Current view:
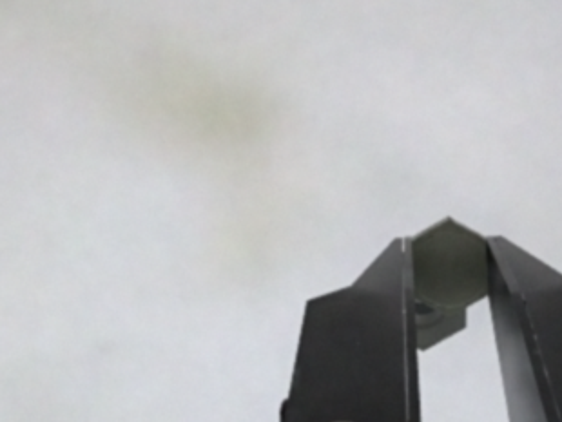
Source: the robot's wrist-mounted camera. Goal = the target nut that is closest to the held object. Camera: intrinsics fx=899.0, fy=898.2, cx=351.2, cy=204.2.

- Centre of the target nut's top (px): [423, 304]
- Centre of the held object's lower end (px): [447, 263]
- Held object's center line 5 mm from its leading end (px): [449, 270]
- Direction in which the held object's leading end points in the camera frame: [0.05, -0.15, 0.99]
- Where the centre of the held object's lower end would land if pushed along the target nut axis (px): [446, 259]
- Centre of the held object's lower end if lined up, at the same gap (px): [423, 309]
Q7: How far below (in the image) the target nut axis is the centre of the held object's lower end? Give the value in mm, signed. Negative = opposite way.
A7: -7
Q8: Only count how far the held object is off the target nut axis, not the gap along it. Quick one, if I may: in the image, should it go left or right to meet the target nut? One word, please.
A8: left
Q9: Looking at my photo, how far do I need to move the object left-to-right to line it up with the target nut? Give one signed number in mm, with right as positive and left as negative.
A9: -4 mm
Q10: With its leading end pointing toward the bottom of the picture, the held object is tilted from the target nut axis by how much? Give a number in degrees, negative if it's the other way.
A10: 0
